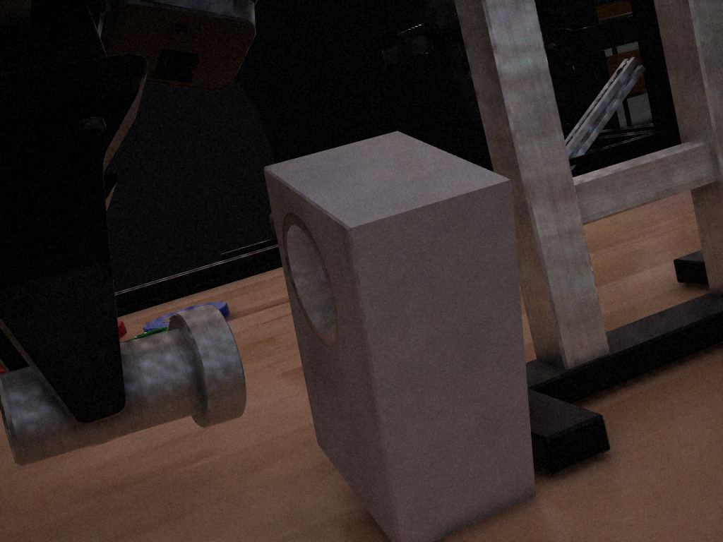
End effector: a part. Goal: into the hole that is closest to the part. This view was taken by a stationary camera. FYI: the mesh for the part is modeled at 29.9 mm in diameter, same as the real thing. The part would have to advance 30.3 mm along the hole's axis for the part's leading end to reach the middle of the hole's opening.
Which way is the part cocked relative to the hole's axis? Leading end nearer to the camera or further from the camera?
Further
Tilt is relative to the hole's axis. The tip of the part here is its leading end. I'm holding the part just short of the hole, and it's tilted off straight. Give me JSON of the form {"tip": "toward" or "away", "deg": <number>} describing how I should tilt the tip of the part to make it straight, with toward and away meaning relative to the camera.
{"tip": "toward", "deg": 6.7}
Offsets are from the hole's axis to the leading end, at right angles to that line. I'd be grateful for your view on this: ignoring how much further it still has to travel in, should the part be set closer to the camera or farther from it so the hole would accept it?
farther
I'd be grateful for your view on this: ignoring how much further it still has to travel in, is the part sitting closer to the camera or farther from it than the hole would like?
closer
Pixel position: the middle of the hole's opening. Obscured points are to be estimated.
(308, 280)
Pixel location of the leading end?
(224, 360)
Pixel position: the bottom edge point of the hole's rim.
(326, 334)
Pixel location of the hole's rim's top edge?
(291, 225)
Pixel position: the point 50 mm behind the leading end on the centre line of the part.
(23, 416)
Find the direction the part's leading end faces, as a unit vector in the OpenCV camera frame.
[0.88, -0.22, 0.43]
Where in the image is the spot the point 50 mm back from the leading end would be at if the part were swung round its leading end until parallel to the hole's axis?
(26, 427)
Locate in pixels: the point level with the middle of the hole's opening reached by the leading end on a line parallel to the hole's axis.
(332, 324)
